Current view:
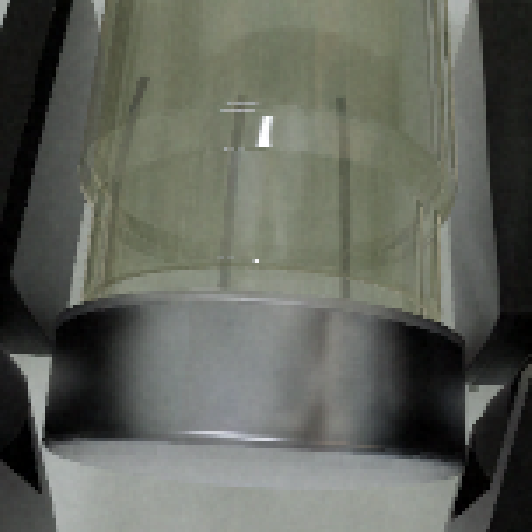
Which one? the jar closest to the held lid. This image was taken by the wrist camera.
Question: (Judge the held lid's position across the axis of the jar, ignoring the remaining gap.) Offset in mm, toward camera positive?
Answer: -2.1 mm
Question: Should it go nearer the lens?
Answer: Yes
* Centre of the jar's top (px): (261, 321)
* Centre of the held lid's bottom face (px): (260, 347)
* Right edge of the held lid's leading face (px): (463, 355)
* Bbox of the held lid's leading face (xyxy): [53, 286, 468, 386]
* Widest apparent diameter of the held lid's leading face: 415 px
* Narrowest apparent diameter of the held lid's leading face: 98 px
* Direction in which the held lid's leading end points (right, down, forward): [0.04, -0.88, 0.48]
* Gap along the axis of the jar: 2.3 mm
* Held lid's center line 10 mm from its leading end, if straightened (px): (255, 437)
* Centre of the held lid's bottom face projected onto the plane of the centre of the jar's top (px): (261, 327)
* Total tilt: 1 deg
